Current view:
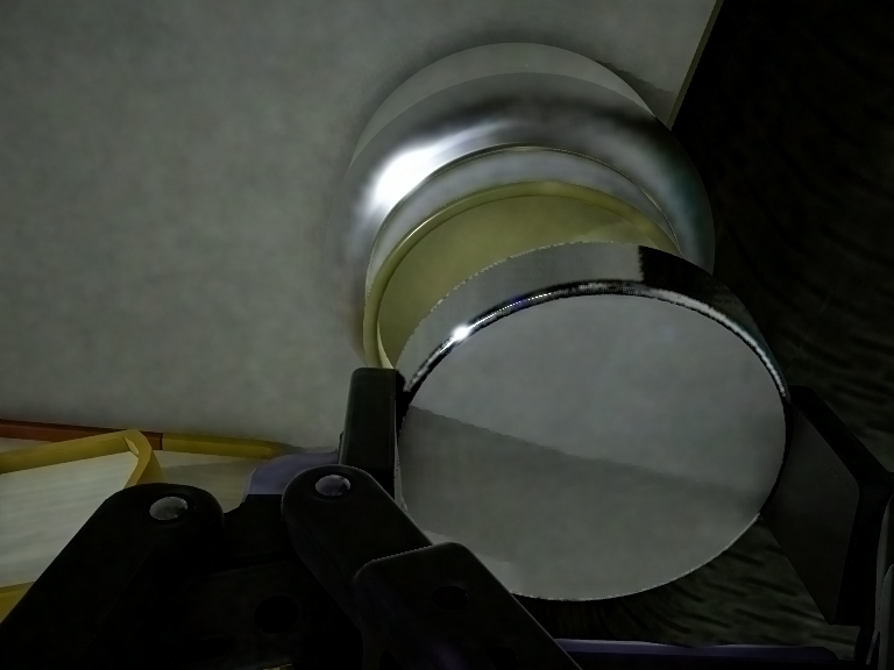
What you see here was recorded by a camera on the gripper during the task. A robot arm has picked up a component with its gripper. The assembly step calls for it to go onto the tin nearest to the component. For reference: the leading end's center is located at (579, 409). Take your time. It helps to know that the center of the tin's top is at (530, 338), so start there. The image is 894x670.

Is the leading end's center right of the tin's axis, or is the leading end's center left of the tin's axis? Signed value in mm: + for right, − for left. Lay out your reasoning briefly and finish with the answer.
Leading end at (579, 409), tin at (530, 338)
Gap along the axis ≈ 18.1 mm
Pushed straight on, it lands at (566, 350)
Its miss has a component of 33.1 px right
Scale that way ≈ 5.51 px/mm
Offset = 33.1 / 5.51 = 6.0 mm
=> 6.0
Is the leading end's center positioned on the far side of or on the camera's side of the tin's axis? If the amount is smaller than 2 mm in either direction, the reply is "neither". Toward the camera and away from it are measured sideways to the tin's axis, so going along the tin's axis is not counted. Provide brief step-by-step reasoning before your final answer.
Leading end at (579, 409), tin at (530, 338)
Gap along the axis ≈ 18.1 mm
Pushed straight on, it lands at (566, 350)
Its miss has a component of 18.3 px away from the camera
Scale that way ≈ 4.58 px/mm
Offset = 18.3 / 4.58 = 4.0 mm
=> far side
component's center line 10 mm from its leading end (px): (587, 447)
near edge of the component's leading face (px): (550, 243)
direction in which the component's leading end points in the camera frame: [-0.02, -0.53, 0.85]
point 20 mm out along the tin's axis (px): (541, 403)
